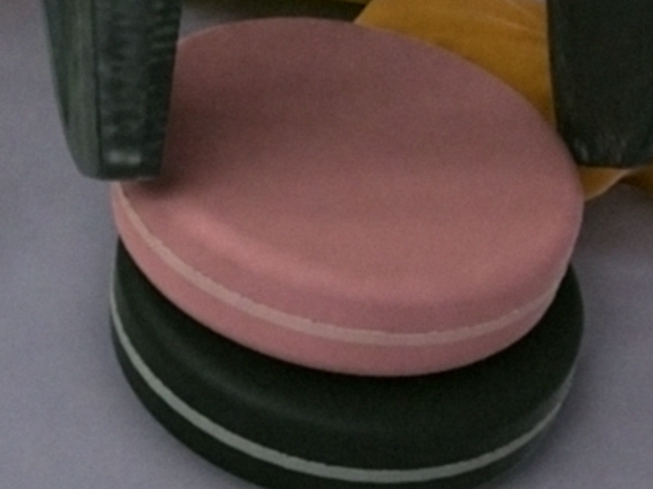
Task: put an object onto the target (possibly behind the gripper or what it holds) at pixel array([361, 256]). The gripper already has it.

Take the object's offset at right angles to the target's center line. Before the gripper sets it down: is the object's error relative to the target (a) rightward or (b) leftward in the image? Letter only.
b

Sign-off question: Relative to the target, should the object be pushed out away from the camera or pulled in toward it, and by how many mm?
In toward the camera, 1.6 mm
